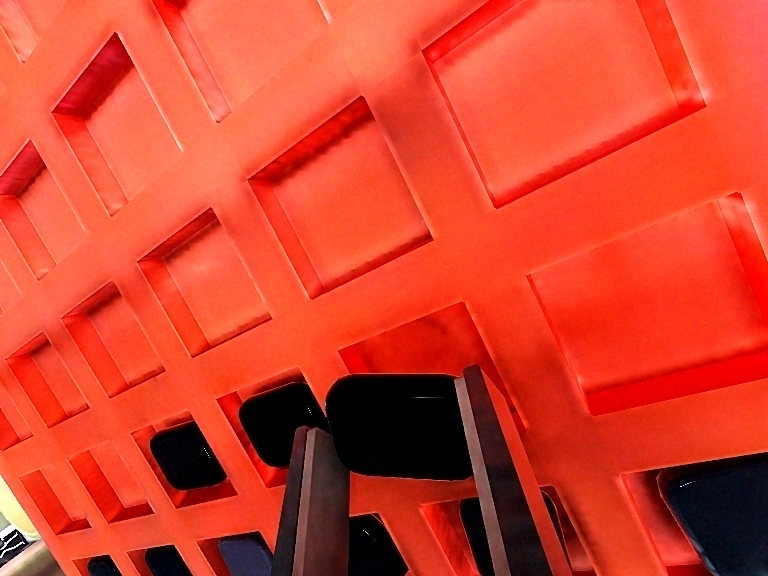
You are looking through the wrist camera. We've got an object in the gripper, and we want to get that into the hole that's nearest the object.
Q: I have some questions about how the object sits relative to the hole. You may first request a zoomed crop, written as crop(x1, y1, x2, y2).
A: crop(210, 176, 610, 576)
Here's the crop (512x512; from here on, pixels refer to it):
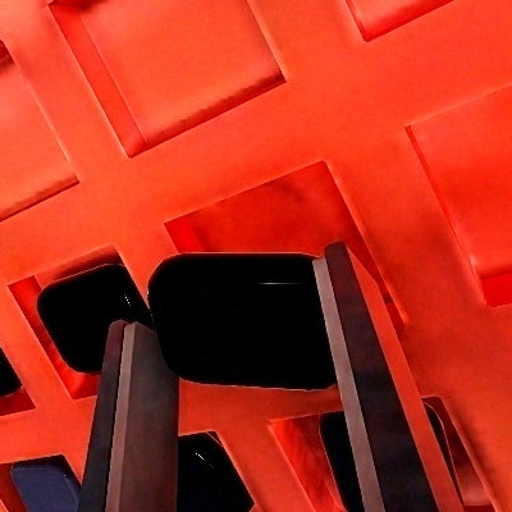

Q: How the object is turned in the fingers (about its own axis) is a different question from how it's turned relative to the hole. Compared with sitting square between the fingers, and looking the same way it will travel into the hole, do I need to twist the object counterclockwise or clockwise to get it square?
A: counterclockwise

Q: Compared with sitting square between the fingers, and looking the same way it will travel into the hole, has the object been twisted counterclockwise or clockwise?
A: clockwise

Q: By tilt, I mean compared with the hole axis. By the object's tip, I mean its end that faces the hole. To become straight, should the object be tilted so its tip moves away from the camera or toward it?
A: It should be tilted so its tip moves away from the camera.

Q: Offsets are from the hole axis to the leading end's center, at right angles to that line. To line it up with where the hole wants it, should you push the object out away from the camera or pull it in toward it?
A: Push out

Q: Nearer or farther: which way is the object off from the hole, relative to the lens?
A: Nearer

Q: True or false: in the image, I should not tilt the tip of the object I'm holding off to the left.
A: True

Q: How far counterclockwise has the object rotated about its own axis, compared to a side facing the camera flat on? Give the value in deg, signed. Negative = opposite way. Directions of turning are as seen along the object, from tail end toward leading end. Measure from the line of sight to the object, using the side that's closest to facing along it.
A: 12

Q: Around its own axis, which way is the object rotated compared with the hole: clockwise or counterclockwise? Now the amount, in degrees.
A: Clockwise, 24 degrees

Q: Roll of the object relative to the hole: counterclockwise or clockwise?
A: Clockwise

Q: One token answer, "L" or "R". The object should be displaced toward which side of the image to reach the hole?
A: R

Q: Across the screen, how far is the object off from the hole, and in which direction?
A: 2.5 mm to the left
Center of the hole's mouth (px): (276, 271)
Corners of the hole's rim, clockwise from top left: (162, 223), (324, 158), (406, 327), (237, 364)
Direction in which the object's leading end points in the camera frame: [0.16, -0.44, 0.88]
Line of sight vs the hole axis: 33 degrees
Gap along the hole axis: 20.6 mm
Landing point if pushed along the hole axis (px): (270, 261)
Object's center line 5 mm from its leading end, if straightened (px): (244, 319)
